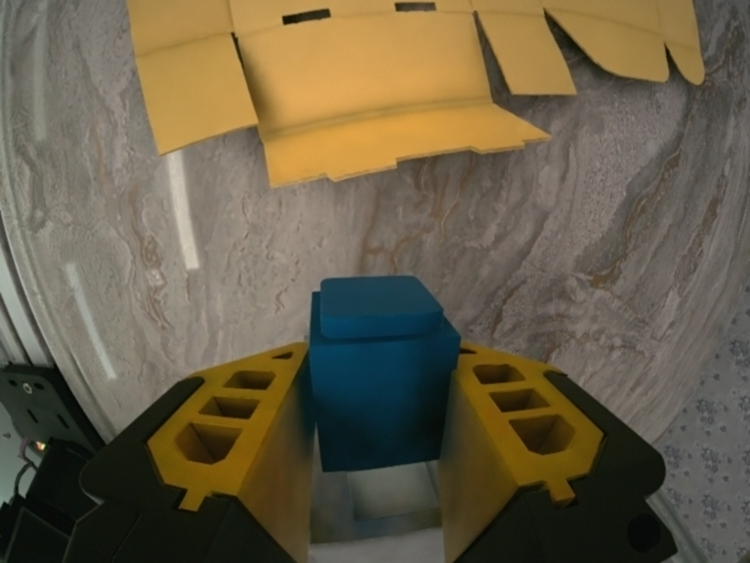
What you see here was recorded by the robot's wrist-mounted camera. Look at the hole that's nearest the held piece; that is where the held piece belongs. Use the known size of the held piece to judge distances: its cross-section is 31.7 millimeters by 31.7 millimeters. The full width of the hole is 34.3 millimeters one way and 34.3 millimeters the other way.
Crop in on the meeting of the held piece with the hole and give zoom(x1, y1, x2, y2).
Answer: zoom(220, 223, 560, 563)
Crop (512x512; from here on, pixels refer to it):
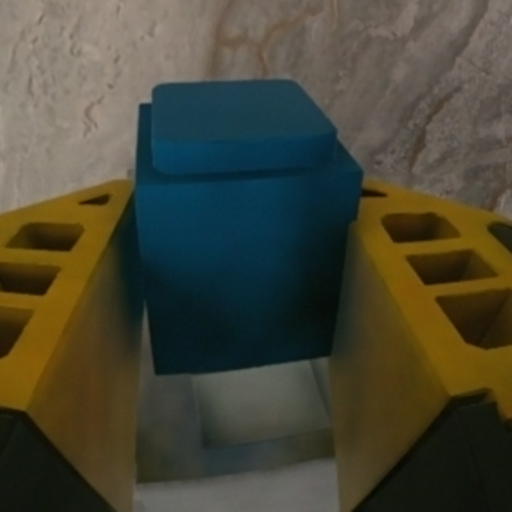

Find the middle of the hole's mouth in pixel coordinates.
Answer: (267, 371)

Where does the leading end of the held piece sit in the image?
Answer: (232, 309)

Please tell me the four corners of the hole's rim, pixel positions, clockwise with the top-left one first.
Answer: (184, 323), (319, 305), (362, 419), (201, 448)

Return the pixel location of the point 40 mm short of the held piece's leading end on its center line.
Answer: (235, 122)

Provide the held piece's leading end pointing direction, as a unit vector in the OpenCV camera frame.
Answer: [-0.01, 0.95, 0.32]

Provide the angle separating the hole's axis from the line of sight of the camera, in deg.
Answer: 32 deg

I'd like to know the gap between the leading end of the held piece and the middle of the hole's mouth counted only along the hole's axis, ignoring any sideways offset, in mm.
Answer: 22.4 mm

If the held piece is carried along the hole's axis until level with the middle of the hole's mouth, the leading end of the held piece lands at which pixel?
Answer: (232, 368)

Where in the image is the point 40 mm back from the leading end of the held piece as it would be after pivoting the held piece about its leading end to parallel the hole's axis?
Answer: (234, 139)

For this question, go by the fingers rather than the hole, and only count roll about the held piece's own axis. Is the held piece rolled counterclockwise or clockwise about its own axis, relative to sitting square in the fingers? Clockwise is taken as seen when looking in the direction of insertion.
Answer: Counterclockwise

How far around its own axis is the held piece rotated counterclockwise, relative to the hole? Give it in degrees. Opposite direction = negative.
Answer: -1

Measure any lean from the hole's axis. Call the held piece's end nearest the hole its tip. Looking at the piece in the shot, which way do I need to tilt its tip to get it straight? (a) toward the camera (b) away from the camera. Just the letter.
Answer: b

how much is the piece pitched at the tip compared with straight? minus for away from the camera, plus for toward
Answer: +8°

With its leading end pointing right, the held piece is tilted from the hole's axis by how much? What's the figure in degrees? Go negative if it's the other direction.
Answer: 0

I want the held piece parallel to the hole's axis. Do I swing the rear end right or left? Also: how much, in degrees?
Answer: 0 deg
